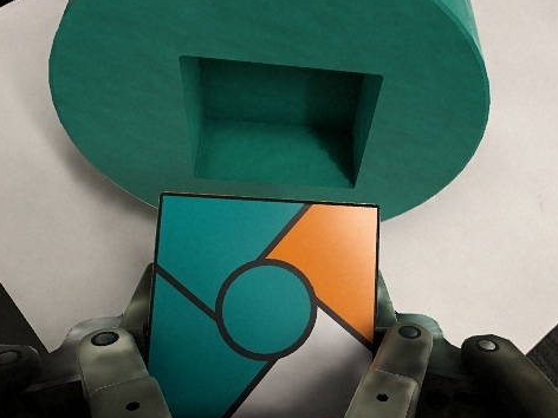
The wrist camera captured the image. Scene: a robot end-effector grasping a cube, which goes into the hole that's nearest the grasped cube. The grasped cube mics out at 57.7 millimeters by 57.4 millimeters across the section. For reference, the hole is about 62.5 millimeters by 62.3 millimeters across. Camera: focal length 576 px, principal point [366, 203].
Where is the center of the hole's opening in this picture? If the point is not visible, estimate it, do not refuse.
[279, 131]

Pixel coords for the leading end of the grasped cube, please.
[272, 211]

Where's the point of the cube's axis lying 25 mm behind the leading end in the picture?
[267, 292]

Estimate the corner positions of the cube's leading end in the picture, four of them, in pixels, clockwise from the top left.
[158, 190], [381, 203], [351, 225], [188, 217]

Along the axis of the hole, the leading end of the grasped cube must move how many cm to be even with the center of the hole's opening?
3.58 cm

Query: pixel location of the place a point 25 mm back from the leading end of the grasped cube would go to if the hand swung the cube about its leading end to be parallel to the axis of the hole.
[268, 284]

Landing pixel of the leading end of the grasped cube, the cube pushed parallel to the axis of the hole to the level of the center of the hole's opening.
[277, 124]

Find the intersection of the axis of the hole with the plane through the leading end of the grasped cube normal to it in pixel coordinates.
[274, 217]

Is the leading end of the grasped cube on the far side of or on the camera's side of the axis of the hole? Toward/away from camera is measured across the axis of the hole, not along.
camera's side

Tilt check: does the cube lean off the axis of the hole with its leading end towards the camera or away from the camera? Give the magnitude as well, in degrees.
25.8 deg towards
